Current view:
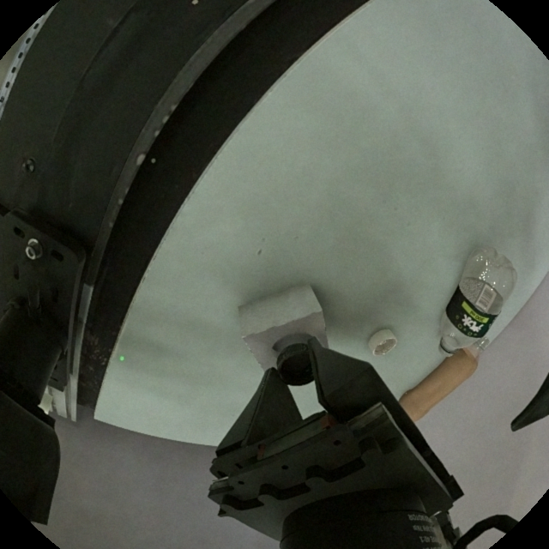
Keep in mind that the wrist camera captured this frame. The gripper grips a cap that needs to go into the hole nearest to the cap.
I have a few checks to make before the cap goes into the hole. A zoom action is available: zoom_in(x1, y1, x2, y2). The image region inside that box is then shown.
zoom_in(250, 320, 350, 420)
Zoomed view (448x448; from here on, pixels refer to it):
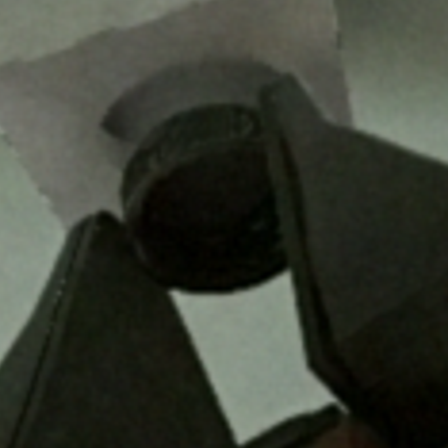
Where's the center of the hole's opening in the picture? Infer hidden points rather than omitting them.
x=195, y=122
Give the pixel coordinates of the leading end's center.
x=212, y=173
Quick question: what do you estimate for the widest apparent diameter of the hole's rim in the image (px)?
198 px
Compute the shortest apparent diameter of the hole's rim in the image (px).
113 px
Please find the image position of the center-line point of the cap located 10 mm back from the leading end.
x=224, y=213
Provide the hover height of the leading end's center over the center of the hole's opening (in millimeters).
10.4 mm
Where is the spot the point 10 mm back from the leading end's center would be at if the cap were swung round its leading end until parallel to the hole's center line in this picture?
x=229, y=226
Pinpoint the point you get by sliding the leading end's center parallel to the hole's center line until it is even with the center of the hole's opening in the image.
x=196, y=122
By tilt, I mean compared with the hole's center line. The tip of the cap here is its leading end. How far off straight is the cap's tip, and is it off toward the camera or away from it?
19°, away from the camera
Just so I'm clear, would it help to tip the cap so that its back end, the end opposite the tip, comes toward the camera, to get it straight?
No
